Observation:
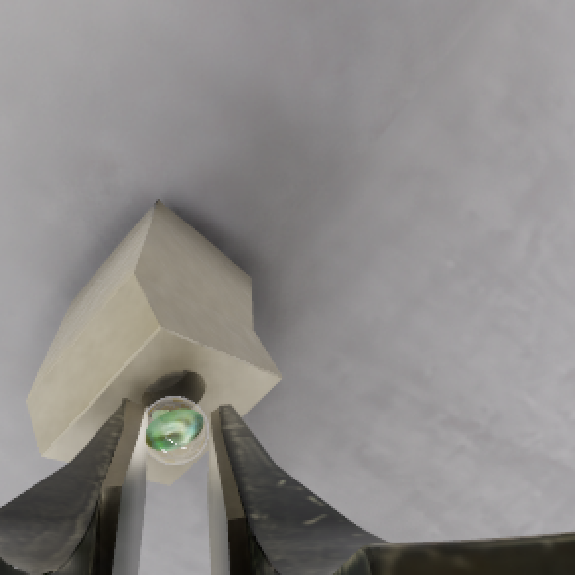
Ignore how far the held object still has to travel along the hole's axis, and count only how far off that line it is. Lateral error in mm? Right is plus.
-2.8 mm

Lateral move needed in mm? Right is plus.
2.8 mm

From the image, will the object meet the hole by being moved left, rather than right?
No

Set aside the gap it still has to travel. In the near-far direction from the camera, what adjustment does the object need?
Move it farther from the camera.
